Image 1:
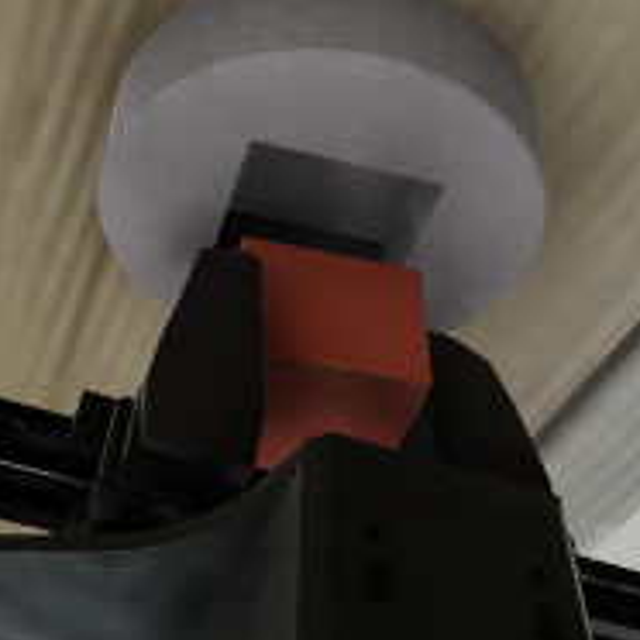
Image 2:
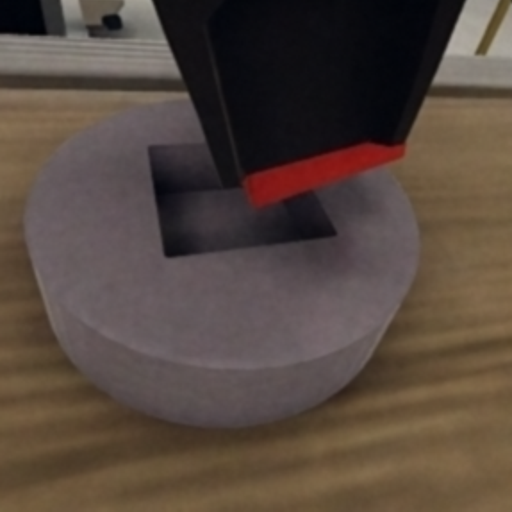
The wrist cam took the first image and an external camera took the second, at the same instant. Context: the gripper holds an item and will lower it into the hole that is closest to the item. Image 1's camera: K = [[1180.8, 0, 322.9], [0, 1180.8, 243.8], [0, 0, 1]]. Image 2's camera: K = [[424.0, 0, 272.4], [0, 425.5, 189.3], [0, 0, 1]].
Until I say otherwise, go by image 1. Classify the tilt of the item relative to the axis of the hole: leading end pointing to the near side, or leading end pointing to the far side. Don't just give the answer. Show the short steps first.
Leading end at [314, 321]
20 mm back along its center line: [310, 402]
If it were straight, that would be at [308, 424]
The difference has a component of 18.7 px to the near side
At about 3.61 px/mm, that's 18.7 / 3.61 = 5.2 mm
Its rear end leans asin(5.2 / 20) = 15° that way, so its leading end points to the far side
Final answer: far side
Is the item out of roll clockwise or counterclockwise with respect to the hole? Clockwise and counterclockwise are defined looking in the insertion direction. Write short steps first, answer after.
Across its leading end, its midline runs from [226, 304] to [400, 337]
Matched to the hole, that would run from [227, 300] to [398, 342]
So it's rolled about 4° counterclockwise
Final answer: counterclockwise
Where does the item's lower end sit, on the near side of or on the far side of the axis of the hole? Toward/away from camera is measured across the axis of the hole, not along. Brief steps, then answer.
Image 1: leading end at [314, 321], hole at [321, 226]
Image 2: leading end at [298, 134], hole at [236, 187]
Let g be the gap along the axis, d the offset away from image 1's camera, and s the offset to the right in image 1
s ≈ -0.4 mm
In image 1 it looks 15.7 mm out along the axis: 0.74 g + 0.67 d = 15.7
In image 2 it looks 10.7 mm across the axis (right is positive): 0.85 d - 0.53 s = 10.7
Solving: g = 10.0 mm, d = 12.3 mm
Final answer: far side
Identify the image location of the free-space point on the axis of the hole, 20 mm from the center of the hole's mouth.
[316, 324]
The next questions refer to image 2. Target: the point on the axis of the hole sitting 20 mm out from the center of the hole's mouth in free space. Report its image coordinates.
[247, 94]
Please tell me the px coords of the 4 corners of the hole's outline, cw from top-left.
[147, 145], [284, 139], [339, 236], [164, 258]
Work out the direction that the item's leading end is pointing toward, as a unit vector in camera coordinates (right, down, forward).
[0.08, 0.69, 0.72]
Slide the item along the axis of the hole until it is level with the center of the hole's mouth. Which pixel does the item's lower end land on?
[289, 174]
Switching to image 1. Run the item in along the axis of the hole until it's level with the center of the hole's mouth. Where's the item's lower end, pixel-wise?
[316, 275]
